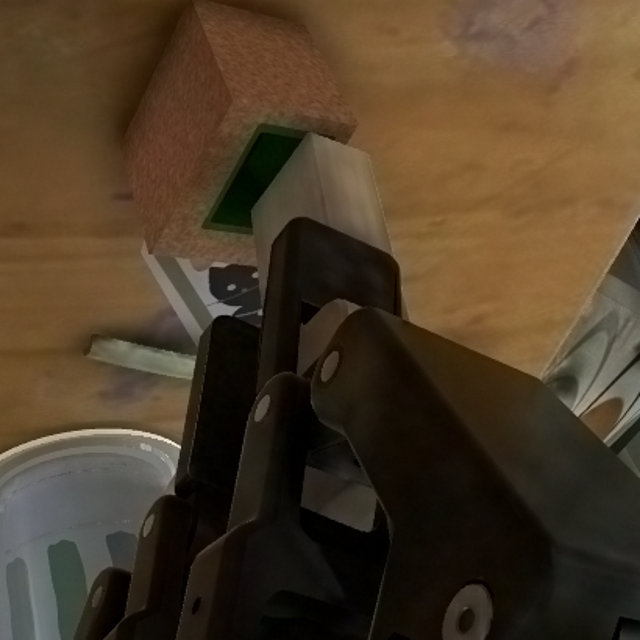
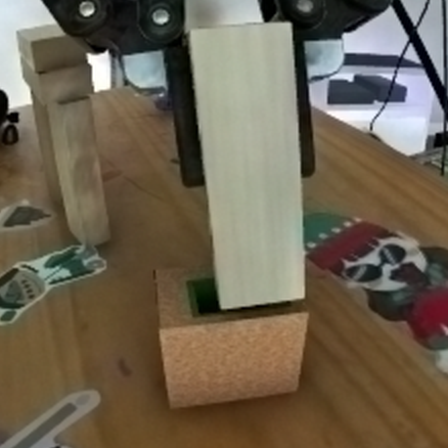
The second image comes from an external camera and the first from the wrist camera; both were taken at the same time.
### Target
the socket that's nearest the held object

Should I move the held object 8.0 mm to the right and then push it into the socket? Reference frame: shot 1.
Not yet. That move goes the wrong way. Tilt the held object's back end 10.1 degrees to the right and 4.9 degrees away from the viewer, pivoting on its leading end. Roll it 3.2 degrees anticlockwise, as seen from its back end. Move the held object 8.0 mm to the left. Then guide it straight in.
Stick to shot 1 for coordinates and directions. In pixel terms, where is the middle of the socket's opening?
(267, 183)
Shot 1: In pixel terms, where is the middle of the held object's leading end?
(308, 181)
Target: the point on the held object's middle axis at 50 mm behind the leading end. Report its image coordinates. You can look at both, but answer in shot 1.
(342, 379)
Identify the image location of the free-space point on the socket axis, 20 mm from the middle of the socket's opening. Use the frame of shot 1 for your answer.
(295, 252)
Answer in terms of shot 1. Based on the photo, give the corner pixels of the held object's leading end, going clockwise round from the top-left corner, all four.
(308, 129), (369, 152), (308, 229), (249, 210)
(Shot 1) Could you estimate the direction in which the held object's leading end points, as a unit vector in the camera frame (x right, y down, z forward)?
[-0.08, -0.60, 0.79]
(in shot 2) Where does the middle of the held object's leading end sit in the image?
(259, 293)
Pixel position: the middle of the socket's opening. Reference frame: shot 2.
(237, 293)
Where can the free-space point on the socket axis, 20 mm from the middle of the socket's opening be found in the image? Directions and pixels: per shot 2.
(238, 238)
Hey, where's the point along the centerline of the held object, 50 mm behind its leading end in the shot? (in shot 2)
(245, 123)
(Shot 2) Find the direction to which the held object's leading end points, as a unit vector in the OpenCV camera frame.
[0.10, 0.89, 0.45]
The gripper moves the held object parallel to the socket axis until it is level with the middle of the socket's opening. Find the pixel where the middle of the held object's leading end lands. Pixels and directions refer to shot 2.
(258, 303)
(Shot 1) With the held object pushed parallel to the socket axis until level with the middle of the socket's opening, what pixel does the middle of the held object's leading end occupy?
(302, 169)
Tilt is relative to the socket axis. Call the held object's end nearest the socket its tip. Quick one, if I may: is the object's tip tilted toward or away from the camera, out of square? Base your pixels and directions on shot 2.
Toward
